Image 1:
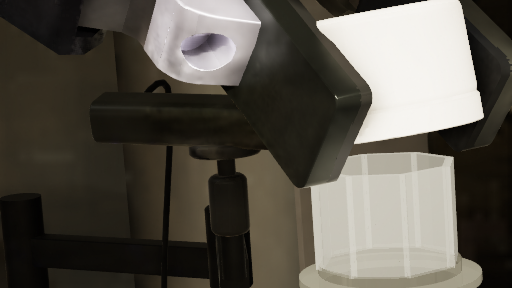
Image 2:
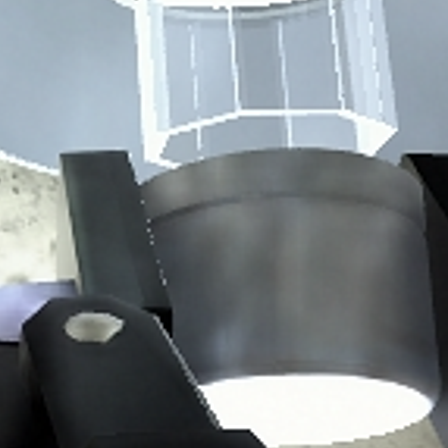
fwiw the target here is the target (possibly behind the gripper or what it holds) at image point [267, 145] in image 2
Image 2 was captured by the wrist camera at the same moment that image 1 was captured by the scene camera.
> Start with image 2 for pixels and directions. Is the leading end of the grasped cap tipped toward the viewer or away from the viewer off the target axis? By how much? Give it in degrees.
away, 9 degrees

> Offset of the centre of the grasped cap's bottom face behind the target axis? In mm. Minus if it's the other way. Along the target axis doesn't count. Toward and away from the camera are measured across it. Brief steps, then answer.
Image 2: leading end at [268, 206], target at [267, 145]
Image 1: leading end at [394, 133], target at [382, 163]
Let g be the gap along the axis, d the offset away from image 2's camera, and s the offset to the right in image 2
s ≈ -0.4 mm
In image 2 it looks 6.3 mm out along the axis: 0.97 g + 0.26 d = 6.3
In image 1 it looks 2.4 mm across the axis (right is positive): 0.77 d + 0.63 s = 2.4
Solving: g = 5.6 mm, d = 3.4 mm
Answer: +3.4
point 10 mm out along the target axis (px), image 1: [379, 107]
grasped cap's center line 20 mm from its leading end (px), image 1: [375, 20]
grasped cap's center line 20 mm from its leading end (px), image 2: [285, 396]
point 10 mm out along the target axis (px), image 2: [275, 241]
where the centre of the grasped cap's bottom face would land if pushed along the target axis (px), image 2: [264, 154]
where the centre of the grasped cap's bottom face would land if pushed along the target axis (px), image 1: [395, 165]

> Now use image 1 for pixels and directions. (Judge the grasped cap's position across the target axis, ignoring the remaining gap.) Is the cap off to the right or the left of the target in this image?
The right

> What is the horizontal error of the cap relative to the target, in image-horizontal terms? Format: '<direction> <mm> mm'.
right 2.4 mm
